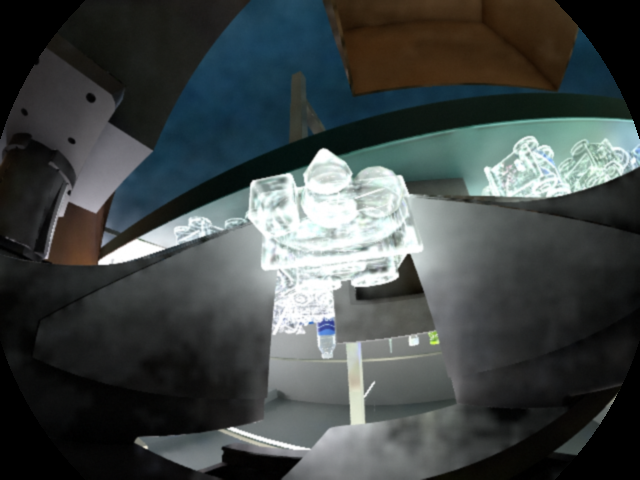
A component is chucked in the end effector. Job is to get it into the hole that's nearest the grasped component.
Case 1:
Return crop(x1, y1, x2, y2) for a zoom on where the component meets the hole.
crop(200, 70, 490, 360)
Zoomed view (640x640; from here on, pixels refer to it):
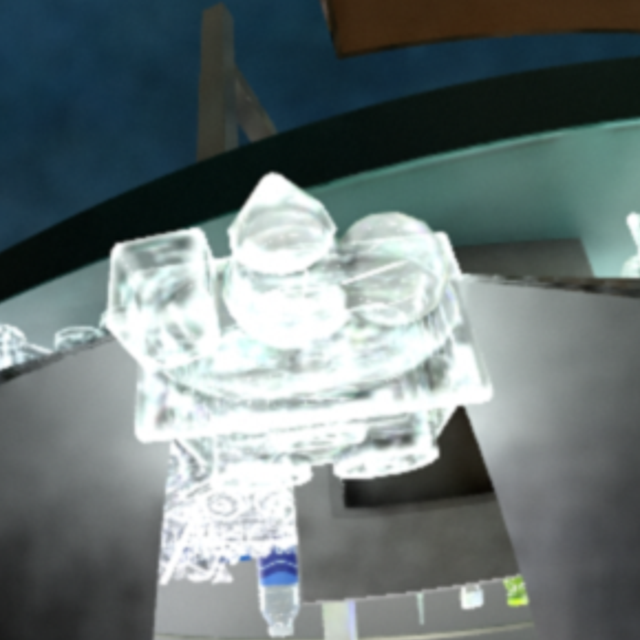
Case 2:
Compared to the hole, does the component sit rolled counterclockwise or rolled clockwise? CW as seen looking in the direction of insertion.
Counterclockwise
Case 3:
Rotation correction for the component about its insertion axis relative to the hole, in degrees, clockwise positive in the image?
+2
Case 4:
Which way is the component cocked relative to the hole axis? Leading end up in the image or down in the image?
Down
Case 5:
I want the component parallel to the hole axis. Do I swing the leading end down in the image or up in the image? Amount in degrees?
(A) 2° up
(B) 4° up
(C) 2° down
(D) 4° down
B
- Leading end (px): [318, 417]
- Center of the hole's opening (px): [429, 435]
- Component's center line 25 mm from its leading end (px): [307, 377]
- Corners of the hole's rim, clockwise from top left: [331, 383], [503, 362], [526, 486], [344, 511]
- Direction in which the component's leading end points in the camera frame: [0.17, 0.39, 0.90]
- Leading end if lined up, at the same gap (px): [443, 413]
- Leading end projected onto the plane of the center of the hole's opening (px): [323, 438]
